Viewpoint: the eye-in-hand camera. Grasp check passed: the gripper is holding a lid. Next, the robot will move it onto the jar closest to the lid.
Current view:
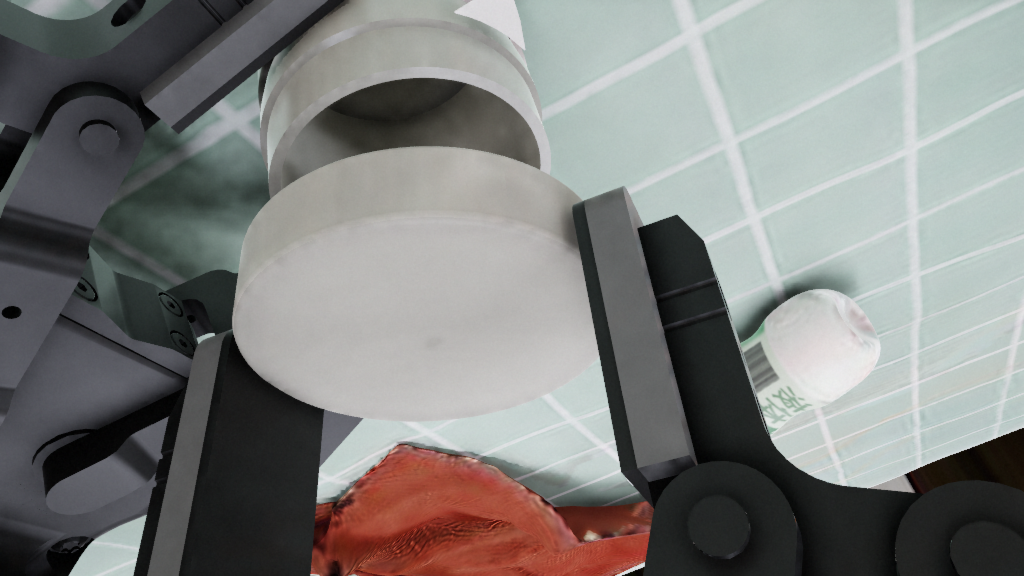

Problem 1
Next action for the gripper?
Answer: Tilt the lid's tail end 7 deg right, pivoting on its leading end. Then slide it straight on.

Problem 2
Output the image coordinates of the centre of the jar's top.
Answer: (415, 186)

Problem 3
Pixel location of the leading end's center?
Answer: (429, 276)

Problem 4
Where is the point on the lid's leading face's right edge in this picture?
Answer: (605, 259)

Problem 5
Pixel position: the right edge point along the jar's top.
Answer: (552, 162)

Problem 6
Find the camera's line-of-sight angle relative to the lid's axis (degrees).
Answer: 53

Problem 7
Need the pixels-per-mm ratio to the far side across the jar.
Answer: 4.4

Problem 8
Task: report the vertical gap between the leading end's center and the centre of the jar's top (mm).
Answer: 18.5

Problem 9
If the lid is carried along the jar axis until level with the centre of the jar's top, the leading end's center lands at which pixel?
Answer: (412, 189)

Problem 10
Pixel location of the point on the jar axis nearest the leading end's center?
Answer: (432, 272)

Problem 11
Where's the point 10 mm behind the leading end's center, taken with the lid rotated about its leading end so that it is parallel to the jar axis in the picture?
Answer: (439, 330)
